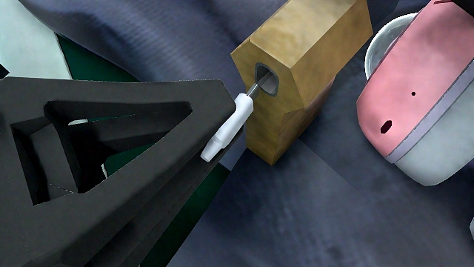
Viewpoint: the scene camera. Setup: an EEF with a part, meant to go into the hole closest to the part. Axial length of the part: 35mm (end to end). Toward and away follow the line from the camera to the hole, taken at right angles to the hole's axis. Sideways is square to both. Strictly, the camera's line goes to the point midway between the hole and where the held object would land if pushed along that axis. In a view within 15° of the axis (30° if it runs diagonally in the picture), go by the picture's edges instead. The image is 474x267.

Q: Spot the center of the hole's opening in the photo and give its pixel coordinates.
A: [266, 80]
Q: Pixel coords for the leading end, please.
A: [256, 89]
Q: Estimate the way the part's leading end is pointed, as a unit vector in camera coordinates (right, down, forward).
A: [0.57, -0.77, 0.29]
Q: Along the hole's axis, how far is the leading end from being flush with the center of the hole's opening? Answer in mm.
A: 3 mm
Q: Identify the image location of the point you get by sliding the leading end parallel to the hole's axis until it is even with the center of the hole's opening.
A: [261, 84]
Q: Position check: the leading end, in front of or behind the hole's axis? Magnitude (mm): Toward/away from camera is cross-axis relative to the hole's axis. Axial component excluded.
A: Behind, 6 mm
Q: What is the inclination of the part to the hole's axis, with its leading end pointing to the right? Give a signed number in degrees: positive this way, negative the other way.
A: -8
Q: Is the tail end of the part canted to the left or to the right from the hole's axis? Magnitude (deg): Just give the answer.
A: Right, 8°
